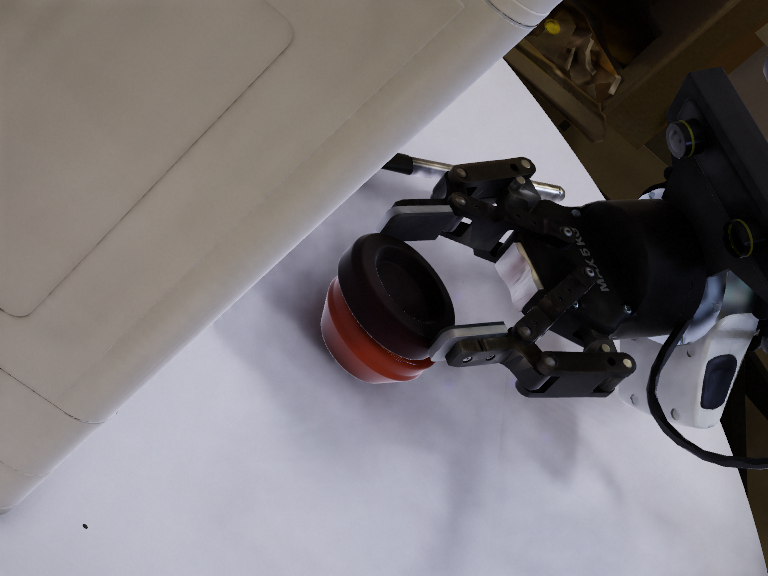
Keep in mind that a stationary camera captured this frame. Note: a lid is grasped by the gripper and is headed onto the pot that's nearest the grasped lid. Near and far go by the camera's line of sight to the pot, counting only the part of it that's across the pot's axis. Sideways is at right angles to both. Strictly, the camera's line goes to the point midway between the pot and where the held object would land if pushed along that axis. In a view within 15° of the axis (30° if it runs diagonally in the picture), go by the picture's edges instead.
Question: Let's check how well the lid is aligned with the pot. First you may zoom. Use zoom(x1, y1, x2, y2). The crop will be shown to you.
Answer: zoom(270, 200, 480, 410)
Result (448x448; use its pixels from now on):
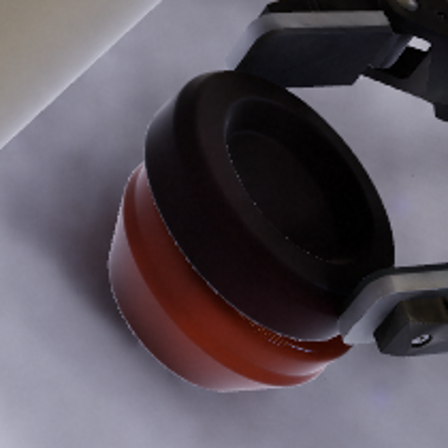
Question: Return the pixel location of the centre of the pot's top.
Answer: (265, 238)
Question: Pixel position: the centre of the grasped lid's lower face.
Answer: (249, 222)
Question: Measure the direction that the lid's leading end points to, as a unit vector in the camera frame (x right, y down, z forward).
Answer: [-0.67, 0.55, 0.50]
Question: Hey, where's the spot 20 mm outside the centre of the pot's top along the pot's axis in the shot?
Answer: (322, 190)
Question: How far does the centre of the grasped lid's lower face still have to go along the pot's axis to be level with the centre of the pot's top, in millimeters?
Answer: 5.9 mm
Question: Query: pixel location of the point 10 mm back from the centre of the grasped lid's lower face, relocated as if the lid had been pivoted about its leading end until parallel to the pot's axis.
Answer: (278, 197)
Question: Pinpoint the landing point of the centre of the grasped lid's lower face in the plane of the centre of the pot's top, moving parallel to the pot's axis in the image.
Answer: (232, 236)
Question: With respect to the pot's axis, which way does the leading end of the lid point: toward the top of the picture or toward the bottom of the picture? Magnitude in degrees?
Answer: 1° up
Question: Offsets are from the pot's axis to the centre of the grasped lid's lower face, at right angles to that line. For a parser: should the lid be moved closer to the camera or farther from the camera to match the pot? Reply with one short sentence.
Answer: It should be moved farther from the camera.
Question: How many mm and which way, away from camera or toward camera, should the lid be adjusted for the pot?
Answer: 10.6 mm away from the camera.
